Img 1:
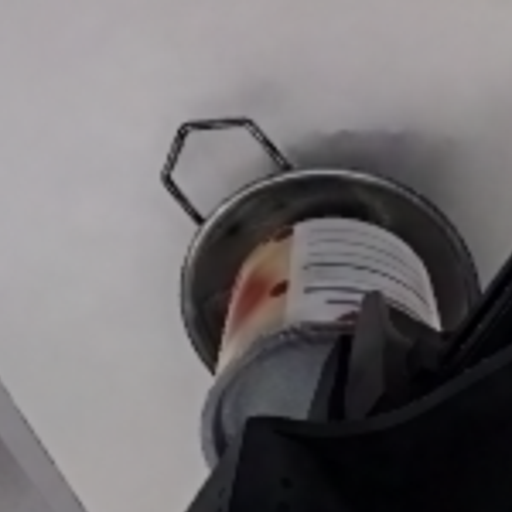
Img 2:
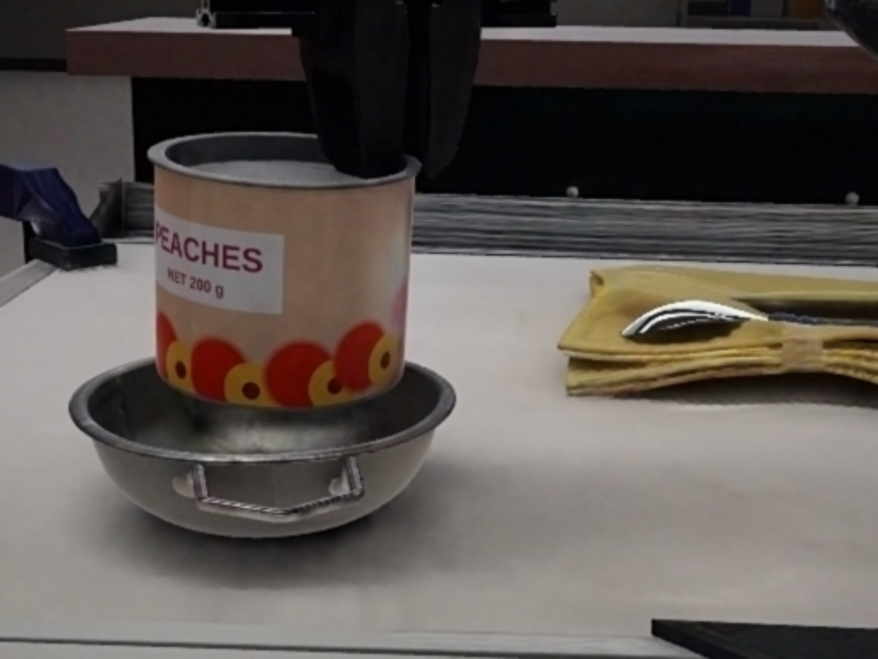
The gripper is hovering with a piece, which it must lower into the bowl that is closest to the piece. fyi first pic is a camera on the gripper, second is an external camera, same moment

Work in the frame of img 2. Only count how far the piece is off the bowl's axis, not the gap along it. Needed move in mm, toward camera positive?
3 mm

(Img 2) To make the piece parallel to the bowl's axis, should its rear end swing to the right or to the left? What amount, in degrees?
left, 2°

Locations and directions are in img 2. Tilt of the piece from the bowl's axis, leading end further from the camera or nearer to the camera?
further

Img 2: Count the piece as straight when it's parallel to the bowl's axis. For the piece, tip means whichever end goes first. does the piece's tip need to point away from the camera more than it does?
no
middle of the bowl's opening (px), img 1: x=329, y=307
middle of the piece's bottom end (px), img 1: x=332, y=305
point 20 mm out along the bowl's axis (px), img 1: x=324, y=344
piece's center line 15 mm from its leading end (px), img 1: x=333, y=335
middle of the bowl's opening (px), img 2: x=265, y=393
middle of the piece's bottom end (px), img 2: x=281, y=366
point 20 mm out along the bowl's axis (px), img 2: x=264, y=318
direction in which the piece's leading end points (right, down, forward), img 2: [-0.06, 0.95, 0.32]
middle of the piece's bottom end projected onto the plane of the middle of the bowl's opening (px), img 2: x=281, y=389
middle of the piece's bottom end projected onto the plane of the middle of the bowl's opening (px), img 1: x=334, y=294

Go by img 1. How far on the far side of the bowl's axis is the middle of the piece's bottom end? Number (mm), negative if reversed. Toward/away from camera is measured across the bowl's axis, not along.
-5

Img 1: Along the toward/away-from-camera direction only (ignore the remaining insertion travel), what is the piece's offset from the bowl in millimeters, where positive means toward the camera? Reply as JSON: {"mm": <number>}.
{"mm": 5}
